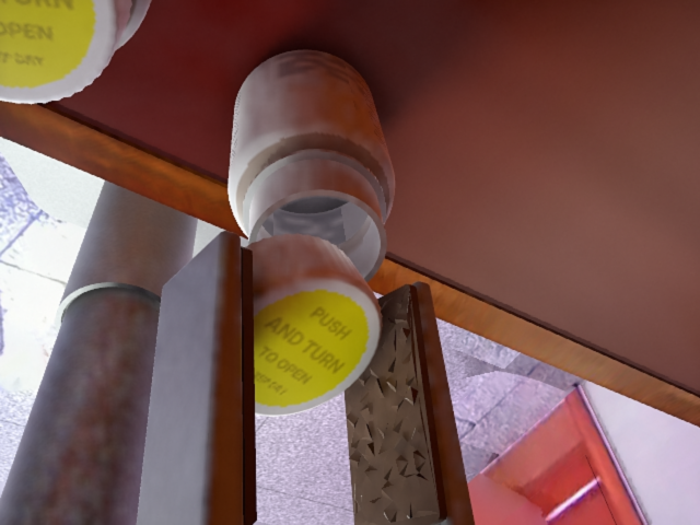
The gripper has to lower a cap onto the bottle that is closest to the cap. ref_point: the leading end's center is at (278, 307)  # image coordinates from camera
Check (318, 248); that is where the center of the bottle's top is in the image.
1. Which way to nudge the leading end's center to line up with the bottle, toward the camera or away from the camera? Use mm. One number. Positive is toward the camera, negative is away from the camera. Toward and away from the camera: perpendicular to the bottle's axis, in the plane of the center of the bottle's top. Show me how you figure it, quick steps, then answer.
Leading end at (278, 307), bottle at (318, 248)
Gap along the axis ≈ 10.0 mm
Pushed straight on, it lands at (278, 278)
Its miss has a component of 27.4 px away from the camera
Scale that way ≈ 3.46 px/mm
Offset = 27.4 / 3.46 = 7.9 mm
=> 7.9
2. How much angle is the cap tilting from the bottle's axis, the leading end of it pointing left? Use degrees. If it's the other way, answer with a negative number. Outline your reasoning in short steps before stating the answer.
Leading end at (278, 307)
10 mm back along its center line: (293, 335)
If it were straight, that would be at (279, 340)
The difference has a component of 14.2 px right
At about 4.86 px/mm, that's 14.2 / 4.86 = 2.9 mm
Its rear end leans asin(2.9 / 10) = 17° that way, so its leading end points left
=> 17
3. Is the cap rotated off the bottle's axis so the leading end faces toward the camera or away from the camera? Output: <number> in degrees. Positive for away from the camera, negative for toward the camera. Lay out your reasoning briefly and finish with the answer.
Leading end at (278, 307)
10 mm back along its center line: (293, 335)
If it were straight, that would be at (279, 340)
The difference has a component of 1.7 px toward the camera
At about 3.47 px/mm, that's 1.7 / 3.47 = 0.5 mm
Its rear end leans asin(0.5 / 10) = 3° that way, so its leading end points away from the camera
=> 3
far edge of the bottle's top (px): (320, 301)
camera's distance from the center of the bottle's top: 15.0 cm
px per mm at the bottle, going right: 4.5
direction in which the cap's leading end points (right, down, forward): [-0.38, -0.53, 0.75]
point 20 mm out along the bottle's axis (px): (324, 308)
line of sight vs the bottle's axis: 37 degrees
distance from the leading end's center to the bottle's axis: 12.3 mm
